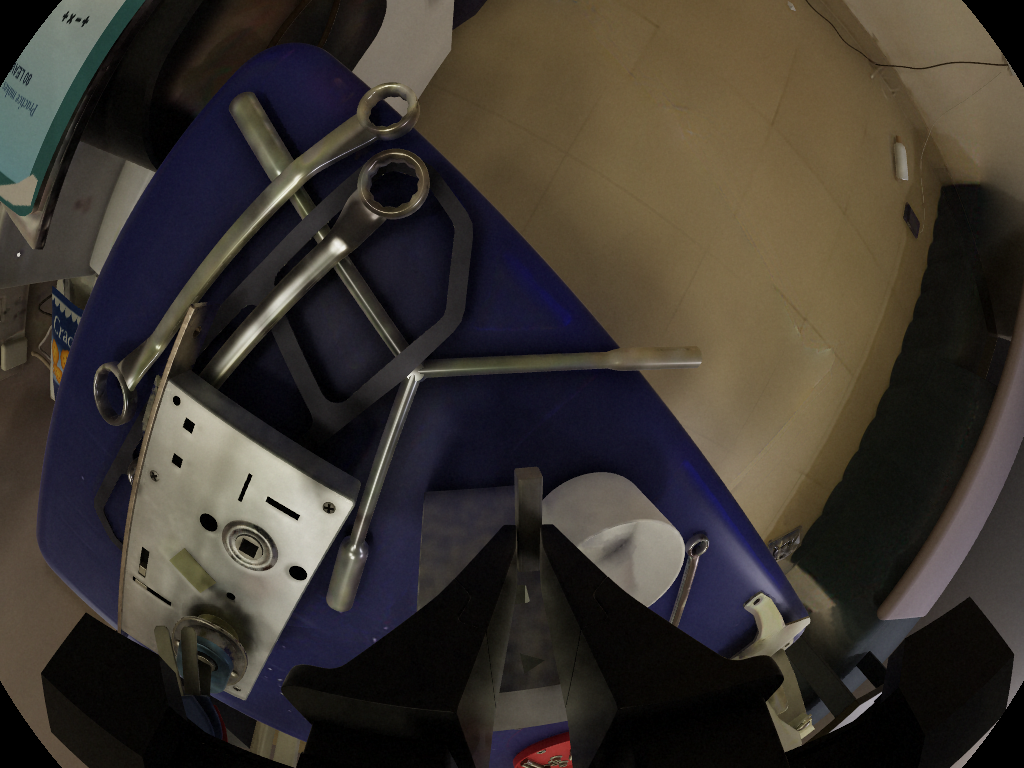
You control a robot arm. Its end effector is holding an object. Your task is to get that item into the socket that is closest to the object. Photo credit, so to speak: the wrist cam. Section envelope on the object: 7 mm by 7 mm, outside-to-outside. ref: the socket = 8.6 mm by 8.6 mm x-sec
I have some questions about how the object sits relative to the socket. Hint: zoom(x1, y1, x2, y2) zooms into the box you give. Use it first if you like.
zoom(470, 500, 620, 650)
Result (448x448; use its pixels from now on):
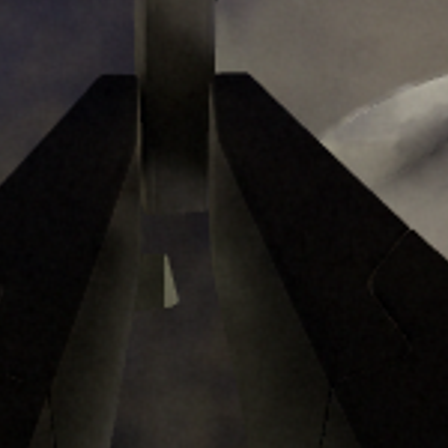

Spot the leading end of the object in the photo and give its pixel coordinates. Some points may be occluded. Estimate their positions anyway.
(173,195)

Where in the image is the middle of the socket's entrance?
(134,282)

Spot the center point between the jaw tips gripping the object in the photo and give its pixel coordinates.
(182,99)

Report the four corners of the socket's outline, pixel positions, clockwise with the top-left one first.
(90,260), (166,251), (179,305), (100,315)

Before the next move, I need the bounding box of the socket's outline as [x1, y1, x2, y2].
[90, 251, 179, 315]

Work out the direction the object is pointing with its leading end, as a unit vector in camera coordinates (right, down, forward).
[0.02, 0.97, 0.23]

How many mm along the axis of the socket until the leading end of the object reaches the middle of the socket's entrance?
13.8 mm

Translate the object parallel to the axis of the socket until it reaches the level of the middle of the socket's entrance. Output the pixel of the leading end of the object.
(172,282)

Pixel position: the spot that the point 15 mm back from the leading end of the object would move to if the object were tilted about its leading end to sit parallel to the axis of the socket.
(174,85)

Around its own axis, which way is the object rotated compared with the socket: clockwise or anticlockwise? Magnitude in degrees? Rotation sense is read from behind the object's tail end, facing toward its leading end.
0°

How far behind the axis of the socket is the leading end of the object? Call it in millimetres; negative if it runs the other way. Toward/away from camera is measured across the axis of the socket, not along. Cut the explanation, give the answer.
0.1

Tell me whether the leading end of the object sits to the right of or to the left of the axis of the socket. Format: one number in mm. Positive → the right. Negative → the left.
4.3

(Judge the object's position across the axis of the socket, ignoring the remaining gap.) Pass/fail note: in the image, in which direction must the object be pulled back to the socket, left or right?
Left

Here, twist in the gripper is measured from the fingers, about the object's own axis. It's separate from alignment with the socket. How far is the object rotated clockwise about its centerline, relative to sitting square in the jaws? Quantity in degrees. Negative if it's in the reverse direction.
-9

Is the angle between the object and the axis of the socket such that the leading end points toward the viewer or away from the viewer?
toward

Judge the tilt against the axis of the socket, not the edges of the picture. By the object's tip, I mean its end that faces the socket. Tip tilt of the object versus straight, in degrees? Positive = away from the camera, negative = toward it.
-4°
